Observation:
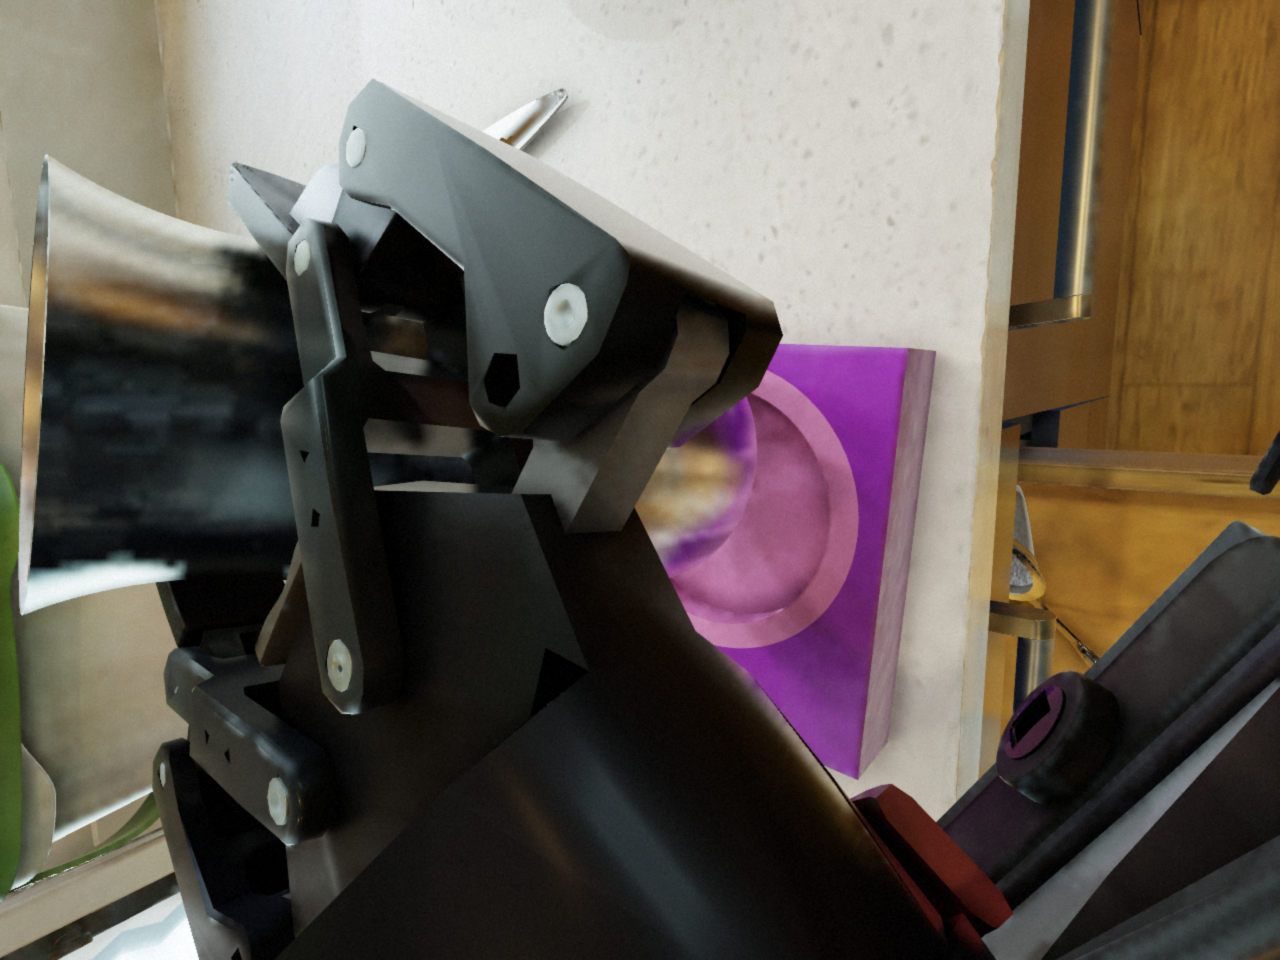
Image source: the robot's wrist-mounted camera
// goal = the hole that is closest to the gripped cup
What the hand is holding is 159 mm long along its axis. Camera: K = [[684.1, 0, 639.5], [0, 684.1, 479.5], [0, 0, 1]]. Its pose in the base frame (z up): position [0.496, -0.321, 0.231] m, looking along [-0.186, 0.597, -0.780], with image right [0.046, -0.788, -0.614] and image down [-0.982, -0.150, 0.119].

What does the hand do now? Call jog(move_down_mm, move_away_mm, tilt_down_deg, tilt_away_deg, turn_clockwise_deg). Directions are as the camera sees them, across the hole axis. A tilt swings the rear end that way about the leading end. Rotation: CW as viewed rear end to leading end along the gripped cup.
jog(20.0, 0.3, 11, -6, 0)
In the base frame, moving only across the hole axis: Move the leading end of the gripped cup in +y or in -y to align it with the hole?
-y
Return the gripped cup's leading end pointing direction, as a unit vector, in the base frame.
[-0.14, -0.16, -0.98]
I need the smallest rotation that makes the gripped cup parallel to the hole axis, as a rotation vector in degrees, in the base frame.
[9, -8, 0]
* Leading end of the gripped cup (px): (664, 457)
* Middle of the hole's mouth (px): (711, 506)
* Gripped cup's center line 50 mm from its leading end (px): (541, 445)
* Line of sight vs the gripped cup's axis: 44°
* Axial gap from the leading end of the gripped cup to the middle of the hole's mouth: 21.7 mm
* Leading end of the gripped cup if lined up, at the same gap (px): (677, 516)
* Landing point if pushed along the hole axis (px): (700, 452)
